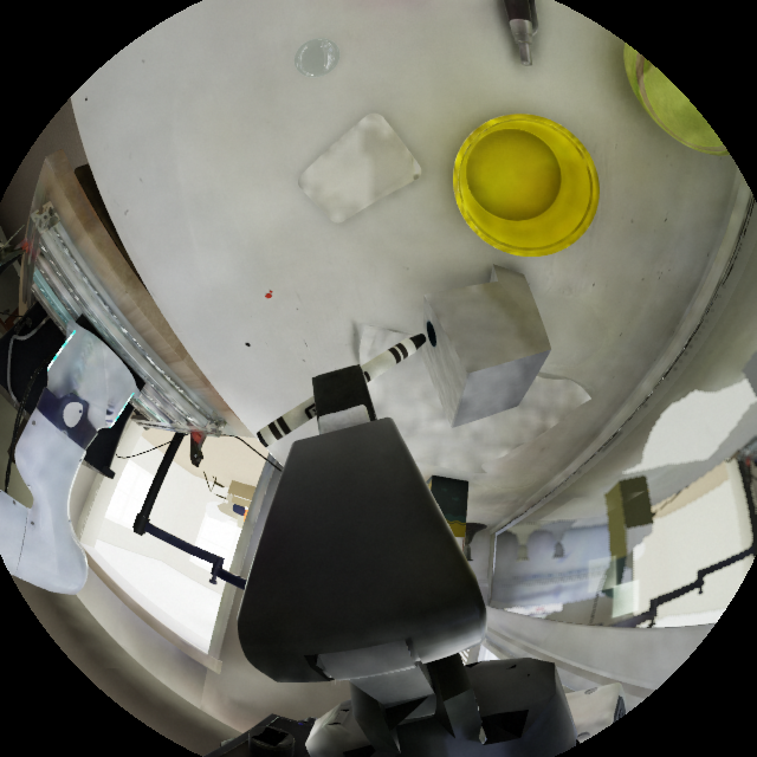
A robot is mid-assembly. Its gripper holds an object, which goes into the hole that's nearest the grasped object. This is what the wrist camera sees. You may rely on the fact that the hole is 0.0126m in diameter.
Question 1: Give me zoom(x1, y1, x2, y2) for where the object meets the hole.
zoom(360, 290, 480, 410)
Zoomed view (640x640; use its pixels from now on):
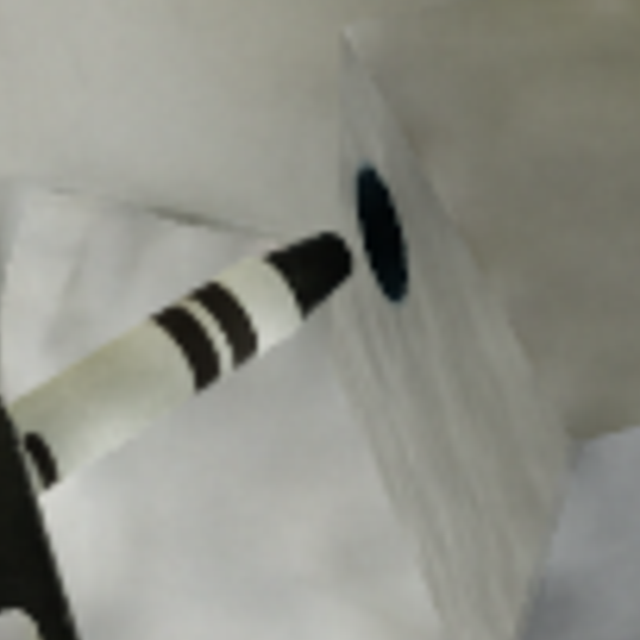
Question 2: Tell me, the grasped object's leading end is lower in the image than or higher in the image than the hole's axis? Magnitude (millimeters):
Lower, 1 mm
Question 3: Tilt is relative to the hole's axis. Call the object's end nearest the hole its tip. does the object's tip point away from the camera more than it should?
yes
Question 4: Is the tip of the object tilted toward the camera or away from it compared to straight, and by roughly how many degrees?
Away from the camera, 16°
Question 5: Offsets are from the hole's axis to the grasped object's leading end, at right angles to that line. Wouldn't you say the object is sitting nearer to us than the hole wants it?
No
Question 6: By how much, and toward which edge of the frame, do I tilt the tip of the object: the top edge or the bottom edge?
16° toward the bottom edge
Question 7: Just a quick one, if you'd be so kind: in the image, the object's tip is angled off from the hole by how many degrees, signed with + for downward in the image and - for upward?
-16°
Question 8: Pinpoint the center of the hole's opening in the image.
(380, 234)
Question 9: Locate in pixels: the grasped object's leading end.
(341, 250)
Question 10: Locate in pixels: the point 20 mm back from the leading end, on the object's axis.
(170, 357)
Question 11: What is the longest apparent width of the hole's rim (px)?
141 px
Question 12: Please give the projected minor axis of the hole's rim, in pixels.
40 px
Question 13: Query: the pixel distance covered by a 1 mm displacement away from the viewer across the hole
3.2
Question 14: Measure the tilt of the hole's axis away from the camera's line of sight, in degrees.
74°
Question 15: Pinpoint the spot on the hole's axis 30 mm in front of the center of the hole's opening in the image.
(52, 315)
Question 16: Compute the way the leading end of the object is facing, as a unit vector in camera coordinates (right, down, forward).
[0.80, -0.52, 0.31]
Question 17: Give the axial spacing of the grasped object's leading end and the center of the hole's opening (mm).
2 mm
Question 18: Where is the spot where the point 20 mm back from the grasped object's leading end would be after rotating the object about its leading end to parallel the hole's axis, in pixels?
(131, 302)
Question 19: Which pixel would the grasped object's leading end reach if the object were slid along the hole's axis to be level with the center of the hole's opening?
(367, 244)
